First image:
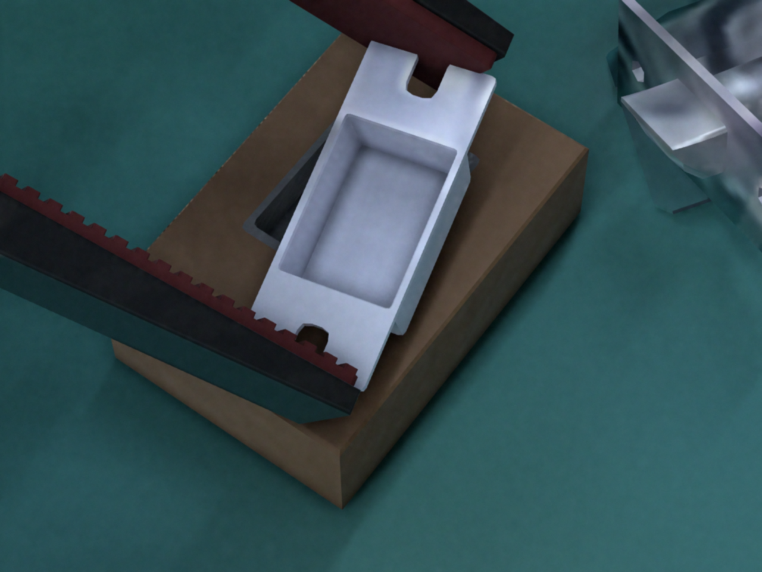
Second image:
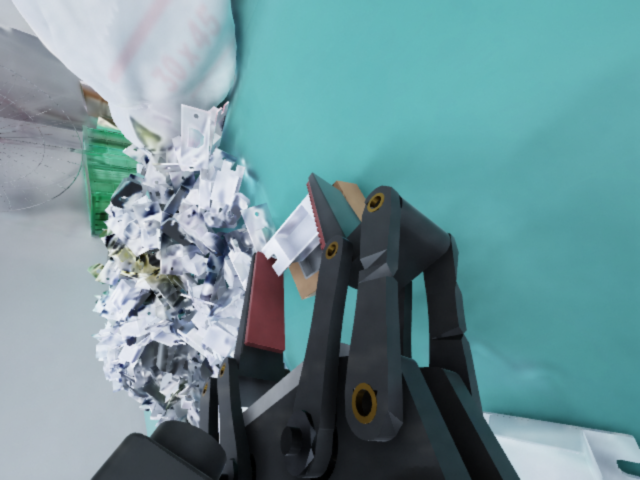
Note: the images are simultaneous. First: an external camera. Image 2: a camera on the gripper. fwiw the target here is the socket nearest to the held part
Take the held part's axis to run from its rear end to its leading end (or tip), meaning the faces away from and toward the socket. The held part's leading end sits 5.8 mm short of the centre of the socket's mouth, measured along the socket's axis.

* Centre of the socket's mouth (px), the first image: (361, 193)
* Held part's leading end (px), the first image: (381, 236)
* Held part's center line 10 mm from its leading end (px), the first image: (372, 218)
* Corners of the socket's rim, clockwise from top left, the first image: (362, 97), (470, 162), (360, 293), (251, 224)
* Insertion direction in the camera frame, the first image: [0.01, 0.49, 0.87]
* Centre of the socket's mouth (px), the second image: (313, 252)
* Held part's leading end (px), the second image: (308, 234)
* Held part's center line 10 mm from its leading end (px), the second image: (299, 233)
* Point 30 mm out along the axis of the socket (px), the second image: (280, 257)
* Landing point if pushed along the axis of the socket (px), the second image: (313, 234)
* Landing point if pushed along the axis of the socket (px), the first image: (381, 252)
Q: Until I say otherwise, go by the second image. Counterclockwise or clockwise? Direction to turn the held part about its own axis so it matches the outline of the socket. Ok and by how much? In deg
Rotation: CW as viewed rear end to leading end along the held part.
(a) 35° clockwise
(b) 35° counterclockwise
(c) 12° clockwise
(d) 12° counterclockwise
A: c
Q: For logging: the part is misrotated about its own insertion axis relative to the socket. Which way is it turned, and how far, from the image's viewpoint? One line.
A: counterclockwise 12 degrees
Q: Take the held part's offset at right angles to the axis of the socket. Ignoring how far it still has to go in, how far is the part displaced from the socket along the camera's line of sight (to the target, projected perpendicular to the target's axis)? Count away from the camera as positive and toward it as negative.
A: -3 mm
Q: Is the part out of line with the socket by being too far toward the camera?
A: Yes
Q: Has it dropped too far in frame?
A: No
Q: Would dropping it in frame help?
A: Yes
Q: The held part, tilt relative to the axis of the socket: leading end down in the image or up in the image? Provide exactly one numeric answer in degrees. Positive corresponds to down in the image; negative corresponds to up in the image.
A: 5
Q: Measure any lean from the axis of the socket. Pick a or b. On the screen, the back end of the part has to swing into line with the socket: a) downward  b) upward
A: a
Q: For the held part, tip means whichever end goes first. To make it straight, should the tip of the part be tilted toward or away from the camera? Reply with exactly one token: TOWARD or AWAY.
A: TOWARD
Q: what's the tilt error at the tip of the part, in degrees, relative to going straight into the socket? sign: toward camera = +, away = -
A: -13°
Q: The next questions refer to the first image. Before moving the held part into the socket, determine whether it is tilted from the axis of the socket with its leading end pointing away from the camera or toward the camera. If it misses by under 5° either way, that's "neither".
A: Away
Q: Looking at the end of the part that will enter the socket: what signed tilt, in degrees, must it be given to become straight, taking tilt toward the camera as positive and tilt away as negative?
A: 11°
